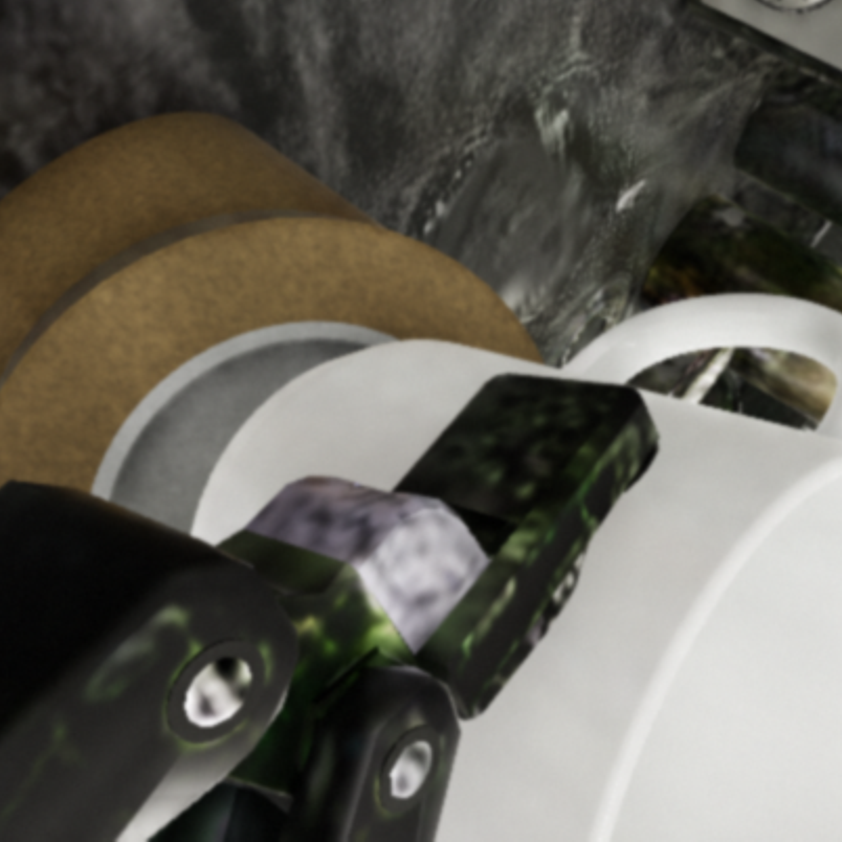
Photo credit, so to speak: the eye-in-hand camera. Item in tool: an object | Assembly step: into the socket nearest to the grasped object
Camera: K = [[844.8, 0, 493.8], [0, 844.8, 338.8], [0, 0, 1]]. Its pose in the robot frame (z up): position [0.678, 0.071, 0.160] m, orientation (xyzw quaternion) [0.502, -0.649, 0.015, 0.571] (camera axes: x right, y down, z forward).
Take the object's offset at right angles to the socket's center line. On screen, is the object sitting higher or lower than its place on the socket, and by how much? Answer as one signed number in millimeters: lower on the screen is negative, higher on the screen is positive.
+5.4 mm
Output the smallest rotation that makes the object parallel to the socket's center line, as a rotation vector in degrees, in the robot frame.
[-13, 6, 7]
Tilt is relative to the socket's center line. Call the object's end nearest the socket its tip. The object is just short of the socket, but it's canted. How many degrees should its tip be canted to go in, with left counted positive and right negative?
-16°
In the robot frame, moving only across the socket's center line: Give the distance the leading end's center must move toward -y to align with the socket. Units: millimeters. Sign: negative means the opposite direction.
-6.7
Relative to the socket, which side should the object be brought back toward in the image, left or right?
Left
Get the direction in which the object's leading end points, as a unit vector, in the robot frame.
[-0.52, -0.09, -0.85]
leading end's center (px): (358, 523)
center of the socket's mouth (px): (308, 519)
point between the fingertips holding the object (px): (694, 577)
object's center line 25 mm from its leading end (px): (440, 572)
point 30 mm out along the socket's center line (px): (349, 585)
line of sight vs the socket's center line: 27°
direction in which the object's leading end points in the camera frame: [-0.67, -0.17, 0.72]
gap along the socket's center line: 17.7 mm
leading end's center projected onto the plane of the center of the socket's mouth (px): (333, 490)
